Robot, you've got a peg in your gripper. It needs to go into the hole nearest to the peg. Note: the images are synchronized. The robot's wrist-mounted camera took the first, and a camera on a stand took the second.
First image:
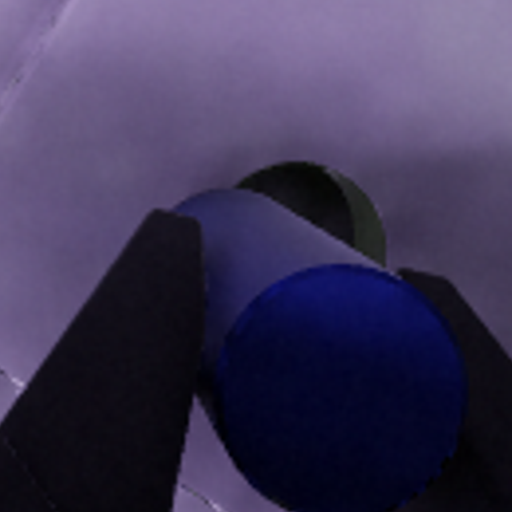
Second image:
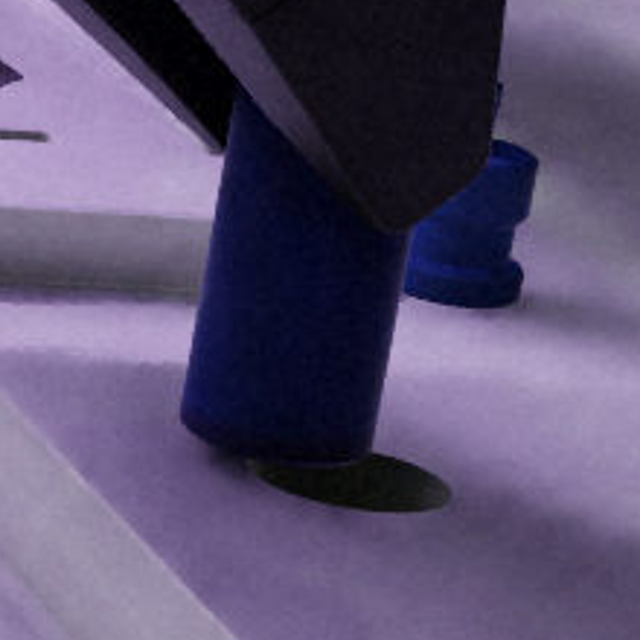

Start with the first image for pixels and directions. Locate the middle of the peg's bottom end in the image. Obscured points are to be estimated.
[227, 273]
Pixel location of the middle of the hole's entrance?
[296, 252]
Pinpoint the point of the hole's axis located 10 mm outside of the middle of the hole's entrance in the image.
[317, 268]
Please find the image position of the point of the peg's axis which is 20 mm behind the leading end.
[263, 311]
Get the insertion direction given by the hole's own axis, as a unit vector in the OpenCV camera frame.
[-0.03, 0.02, 1.00]
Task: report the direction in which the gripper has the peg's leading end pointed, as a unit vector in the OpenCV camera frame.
[-0.04, 0.02, 1.00]
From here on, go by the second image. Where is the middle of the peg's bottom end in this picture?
[274, 436]
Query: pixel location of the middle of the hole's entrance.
[349, 476]
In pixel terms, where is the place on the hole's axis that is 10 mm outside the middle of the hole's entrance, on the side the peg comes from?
[370, 360]
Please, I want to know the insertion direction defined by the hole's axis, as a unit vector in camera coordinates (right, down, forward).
[-0.13, 0.95, 0.30]
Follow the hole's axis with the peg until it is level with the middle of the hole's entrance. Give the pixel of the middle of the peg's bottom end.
[271, 454]
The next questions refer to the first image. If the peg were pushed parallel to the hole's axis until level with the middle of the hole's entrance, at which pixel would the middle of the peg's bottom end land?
[224, 271]
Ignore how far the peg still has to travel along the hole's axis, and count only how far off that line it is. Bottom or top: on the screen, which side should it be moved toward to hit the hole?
top
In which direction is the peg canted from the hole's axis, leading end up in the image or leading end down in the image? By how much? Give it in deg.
0 degrees
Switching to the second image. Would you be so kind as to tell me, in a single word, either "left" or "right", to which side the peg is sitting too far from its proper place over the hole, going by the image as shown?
left
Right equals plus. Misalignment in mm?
-7 mm
